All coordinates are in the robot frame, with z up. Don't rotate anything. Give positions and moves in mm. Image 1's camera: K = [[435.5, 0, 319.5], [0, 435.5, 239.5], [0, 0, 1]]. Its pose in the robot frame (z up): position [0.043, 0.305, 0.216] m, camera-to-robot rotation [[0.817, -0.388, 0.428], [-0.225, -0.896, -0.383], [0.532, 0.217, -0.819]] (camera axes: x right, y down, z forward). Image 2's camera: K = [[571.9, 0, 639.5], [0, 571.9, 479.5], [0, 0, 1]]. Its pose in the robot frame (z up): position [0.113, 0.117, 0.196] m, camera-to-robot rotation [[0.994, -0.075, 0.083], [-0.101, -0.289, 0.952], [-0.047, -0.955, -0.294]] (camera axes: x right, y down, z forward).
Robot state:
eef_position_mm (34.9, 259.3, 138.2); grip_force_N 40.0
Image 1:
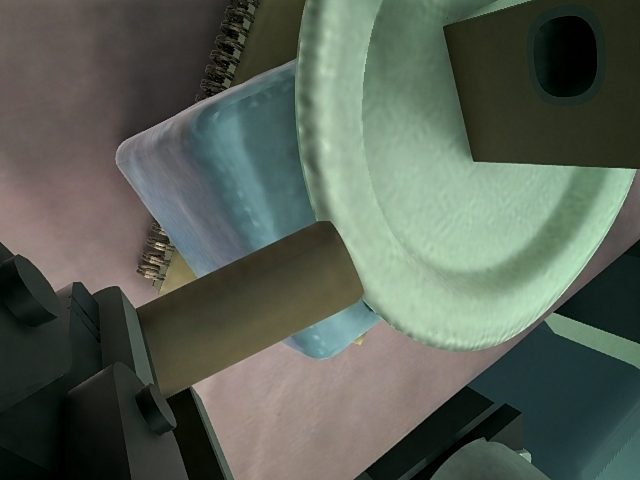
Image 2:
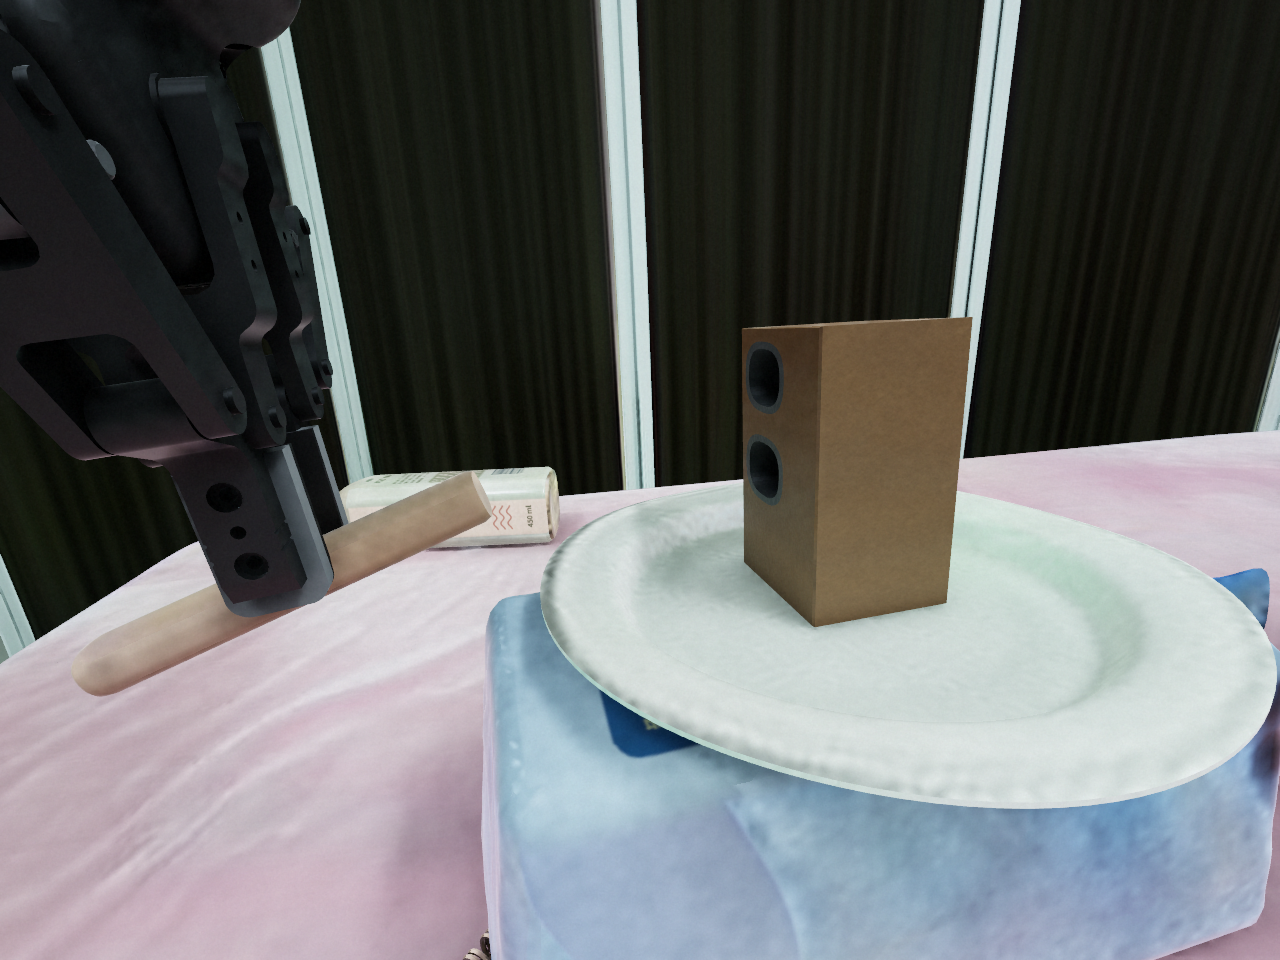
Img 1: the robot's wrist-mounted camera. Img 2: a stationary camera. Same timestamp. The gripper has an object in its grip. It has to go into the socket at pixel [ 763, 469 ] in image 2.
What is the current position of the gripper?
(34.9, 259.3, 138.2)
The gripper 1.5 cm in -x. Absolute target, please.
(19.9, 259.3, 138.2)
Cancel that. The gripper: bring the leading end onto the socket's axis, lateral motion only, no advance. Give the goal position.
(33.6, 269.0, 132.5)
